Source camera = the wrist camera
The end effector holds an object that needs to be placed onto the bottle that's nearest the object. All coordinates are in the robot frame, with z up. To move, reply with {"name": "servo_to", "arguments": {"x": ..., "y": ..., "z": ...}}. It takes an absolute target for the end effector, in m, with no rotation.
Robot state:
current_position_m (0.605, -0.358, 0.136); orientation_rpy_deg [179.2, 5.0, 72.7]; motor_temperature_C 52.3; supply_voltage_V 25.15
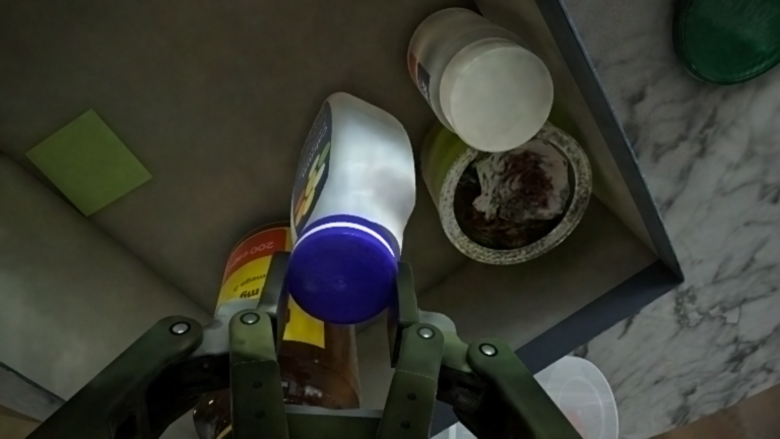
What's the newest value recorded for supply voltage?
25.15 V

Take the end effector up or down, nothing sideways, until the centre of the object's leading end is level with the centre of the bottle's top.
{"name": "servo_to", "arguments": {"x": 0.605, "y": -0.358, "z": 0.132}}
